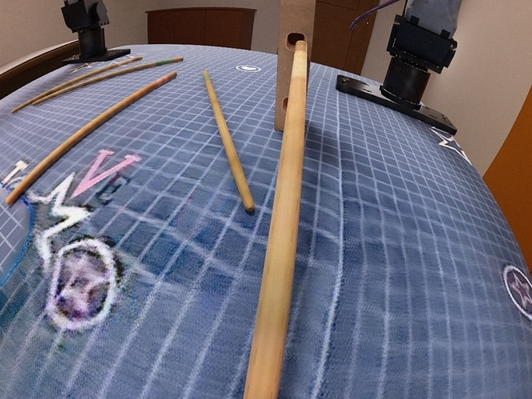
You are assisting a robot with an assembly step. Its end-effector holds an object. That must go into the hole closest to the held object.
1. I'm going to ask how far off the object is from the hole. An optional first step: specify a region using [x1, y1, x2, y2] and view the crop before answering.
[250, 0, 350, 100]
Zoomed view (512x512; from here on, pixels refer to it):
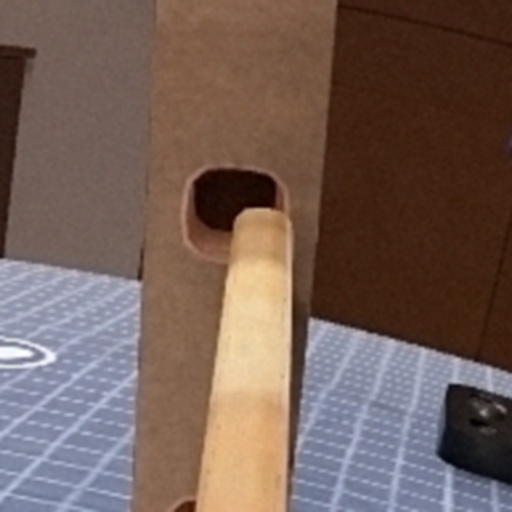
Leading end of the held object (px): (263, 228)
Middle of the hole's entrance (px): (235, 214)
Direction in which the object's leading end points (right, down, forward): [0.14, -0.82, 0.55]
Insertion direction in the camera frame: [0.11, -0.68, 0.72]
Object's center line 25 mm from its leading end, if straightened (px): (268, 254)
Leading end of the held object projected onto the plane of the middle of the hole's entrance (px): (260, 215)

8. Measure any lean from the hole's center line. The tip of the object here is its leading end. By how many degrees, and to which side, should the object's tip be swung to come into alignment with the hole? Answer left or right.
2 degrees, left

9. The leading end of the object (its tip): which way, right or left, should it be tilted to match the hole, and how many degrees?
Left, 2°

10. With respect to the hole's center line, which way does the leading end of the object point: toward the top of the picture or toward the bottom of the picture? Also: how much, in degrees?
13° up

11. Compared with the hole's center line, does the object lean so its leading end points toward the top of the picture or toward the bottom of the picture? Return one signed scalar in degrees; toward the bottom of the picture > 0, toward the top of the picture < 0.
-13

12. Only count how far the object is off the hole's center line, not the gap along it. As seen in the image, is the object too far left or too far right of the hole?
Too far right

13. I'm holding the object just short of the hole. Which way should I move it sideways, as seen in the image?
Left.
